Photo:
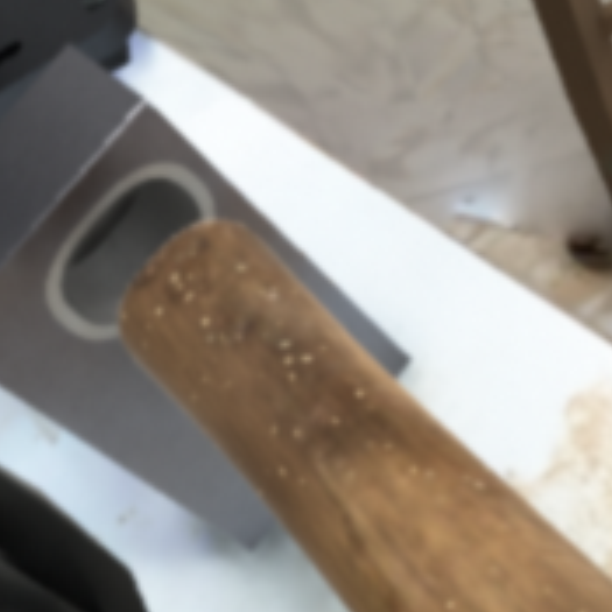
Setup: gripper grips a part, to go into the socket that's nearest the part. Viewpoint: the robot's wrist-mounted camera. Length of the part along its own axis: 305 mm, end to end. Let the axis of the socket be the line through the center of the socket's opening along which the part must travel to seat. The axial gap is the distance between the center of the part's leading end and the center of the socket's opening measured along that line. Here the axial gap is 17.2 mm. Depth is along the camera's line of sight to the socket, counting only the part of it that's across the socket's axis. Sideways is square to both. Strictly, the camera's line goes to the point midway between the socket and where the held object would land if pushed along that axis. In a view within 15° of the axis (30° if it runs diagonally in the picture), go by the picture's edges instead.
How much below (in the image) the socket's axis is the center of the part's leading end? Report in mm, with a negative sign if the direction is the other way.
-1.8
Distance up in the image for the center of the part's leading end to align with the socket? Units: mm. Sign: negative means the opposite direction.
-1.8
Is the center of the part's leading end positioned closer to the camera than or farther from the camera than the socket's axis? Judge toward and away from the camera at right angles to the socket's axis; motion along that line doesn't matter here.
Closer
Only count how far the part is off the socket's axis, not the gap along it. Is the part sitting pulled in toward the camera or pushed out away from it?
Pulled in toward the camera, 1.6 mm.
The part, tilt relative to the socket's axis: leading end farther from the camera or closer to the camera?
Farther
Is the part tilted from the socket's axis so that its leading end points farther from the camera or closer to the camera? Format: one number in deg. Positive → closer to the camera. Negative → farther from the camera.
-8
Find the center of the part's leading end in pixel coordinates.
[181, 282]
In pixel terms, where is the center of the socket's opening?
[132, 252]
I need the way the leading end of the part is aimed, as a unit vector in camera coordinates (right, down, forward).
[-0.45, -0.38, 0.81]
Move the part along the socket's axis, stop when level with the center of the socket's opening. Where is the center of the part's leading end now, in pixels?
[134, 241]
